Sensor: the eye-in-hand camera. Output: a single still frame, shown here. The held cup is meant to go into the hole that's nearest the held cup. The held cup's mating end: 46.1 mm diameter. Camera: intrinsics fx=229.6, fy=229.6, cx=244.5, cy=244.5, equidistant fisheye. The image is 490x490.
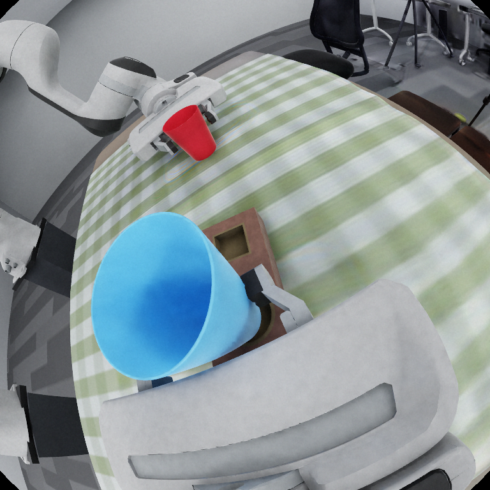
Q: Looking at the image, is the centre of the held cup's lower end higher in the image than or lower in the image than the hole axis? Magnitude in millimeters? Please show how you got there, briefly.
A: Leading end at (237, 318), hole at (245, 315)
Gap along the axis ≈ 6.7 mm
Pushed straight in, it lands at (240, 319)
Its miss has a component of 5.5 px down in the image
Scale that way ≈ 1.16 px/mm
Offset = 5.5 / 1.16 = 4.7 mm
=> lower, 4.7 mm

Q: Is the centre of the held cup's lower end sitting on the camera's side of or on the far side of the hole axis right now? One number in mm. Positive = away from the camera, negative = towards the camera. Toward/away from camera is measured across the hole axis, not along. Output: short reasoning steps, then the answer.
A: Leading end at (237, 318), hole at (245, 315)
Gap along the axis ≈ 6.7 mm
Pushed straight in, it lands at (240, 319)
Its miss has a component of 2.8 px away from the camera
Scale that way ≈ 1.06 px/mm
Offset = 2.8 / 1.06 = 2.6 mm
=> 2.6

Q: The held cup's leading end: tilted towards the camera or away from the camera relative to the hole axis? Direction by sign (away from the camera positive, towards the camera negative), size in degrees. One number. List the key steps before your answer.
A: Leading end at (237, 318)
50 mm back along its center line: (206, 311)
If it were straight, that would be at (204, 306)
The difference has a component of 4.2 px towards the camera
At about 1.28 px/mm, that's 4.2 / 1.28 = 3.3 mm
Its rear end leans asin(3.3 / 50) = 4° that way, so its leading end points away from the camera
=> 4

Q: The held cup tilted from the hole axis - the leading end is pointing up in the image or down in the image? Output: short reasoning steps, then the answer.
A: Leading end at (237, 318)
50 mm back along its center line: (206, 311)
If it were straight, that would be at (204, 306)
The difference has a component of 3.4 px down in the image
At about 1.53 px/mm, that's 3.4 / 1.53 = 2.2 mm
Its rear end leans asin(2.2 / 50) = 3° that way, so its leading end points up in the image
=> up
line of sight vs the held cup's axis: 23°
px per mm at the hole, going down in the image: 1.2
